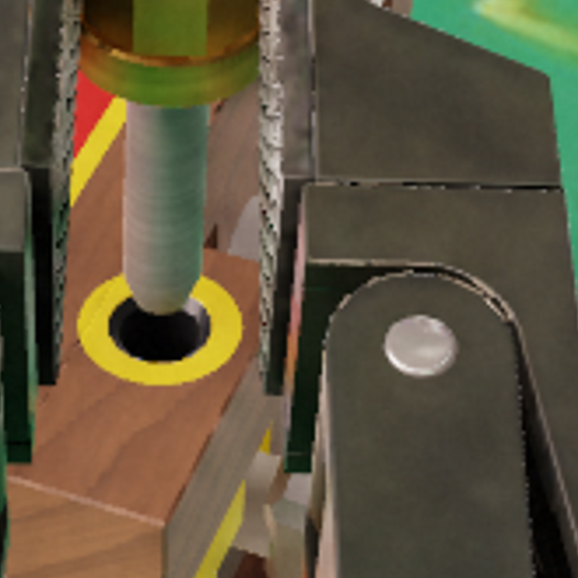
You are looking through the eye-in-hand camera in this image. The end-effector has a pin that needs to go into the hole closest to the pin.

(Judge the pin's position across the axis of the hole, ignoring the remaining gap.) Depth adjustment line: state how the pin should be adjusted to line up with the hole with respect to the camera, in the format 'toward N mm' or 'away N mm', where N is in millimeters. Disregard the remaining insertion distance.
away 2.6 mm
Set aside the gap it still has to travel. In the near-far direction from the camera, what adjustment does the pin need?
Move it farther from the camera.
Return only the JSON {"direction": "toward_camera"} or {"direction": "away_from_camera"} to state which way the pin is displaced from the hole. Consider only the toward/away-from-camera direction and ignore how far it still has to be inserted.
{"direction": "toward_camera"}
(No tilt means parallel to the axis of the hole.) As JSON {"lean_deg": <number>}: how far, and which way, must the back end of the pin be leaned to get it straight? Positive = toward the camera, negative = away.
{"lean_deg": 2}
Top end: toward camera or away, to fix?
toward
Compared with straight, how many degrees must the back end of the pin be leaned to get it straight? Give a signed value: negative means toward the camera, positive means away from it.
-2°
